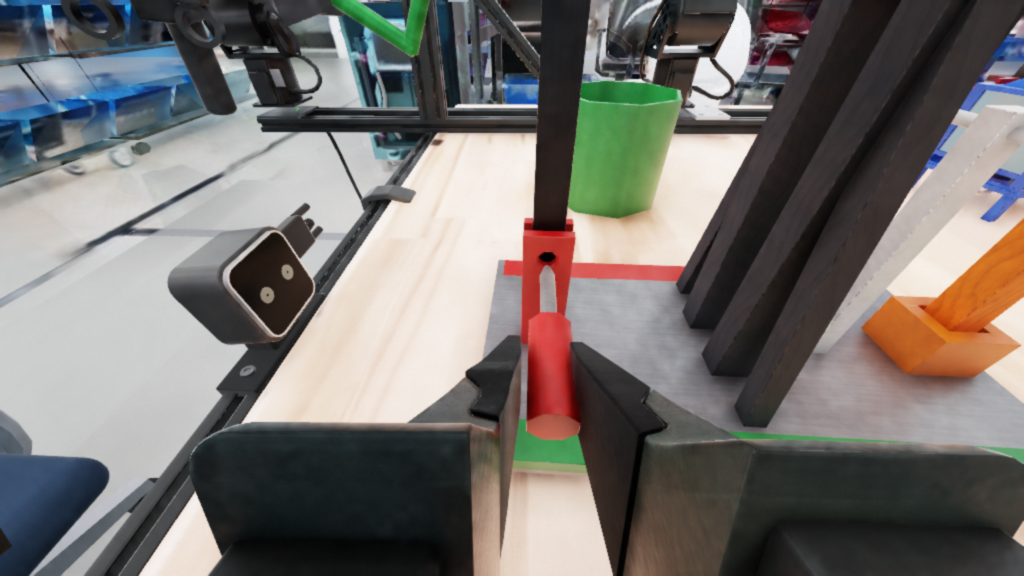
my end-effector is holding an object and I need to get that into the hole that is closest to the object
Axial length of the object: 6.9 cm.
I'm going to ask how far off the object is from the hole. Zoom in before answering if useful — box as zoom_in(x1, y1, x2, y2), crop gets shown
zoom_in(480, 220, 590, 330)
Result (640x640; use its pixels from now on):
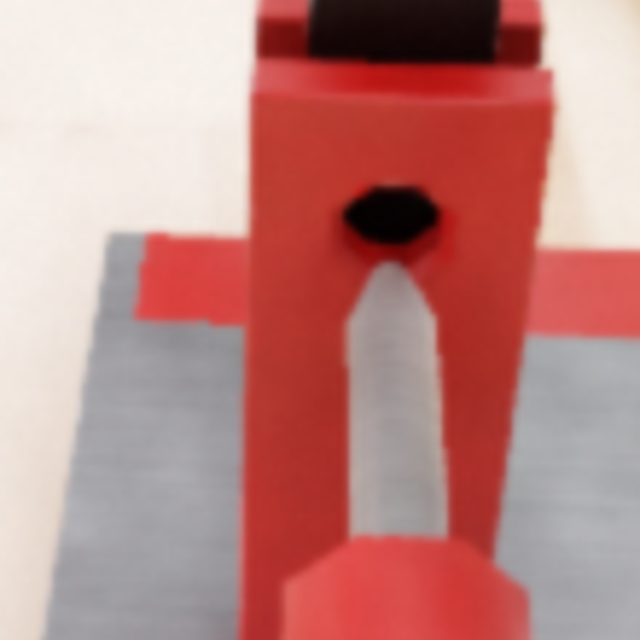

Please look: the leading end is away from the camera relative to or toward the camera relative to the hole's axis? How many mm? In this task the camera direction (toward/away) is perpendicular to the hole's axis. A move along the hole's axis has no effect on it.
Toward, 2.6 mm

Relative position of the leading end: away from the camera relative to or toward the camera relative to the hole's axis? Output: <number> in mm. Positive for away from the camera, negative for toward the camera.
-2.6
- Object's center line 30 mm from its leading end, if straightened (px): (396, 574)
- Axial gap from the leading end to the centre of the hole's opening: 8.5 mm

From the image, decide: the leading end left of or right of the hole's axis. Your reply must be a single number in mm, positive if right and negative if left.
-0.3
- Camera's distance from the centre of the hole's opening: 15.0 cm
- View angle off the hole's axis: 36°

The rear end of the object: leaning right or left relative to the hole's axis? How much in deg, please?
Right, 1°
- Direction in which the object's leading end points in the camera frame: [0.05, -0.66, 0.75]
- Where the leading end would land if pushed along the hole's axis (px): (387, 206)

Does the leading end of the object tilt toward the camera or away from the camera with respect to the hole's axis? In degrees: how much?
Toward, 1°
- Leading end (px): (389, 274)
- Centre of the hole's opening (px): (392, 234)
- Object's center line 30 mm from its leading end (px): (400, 580)
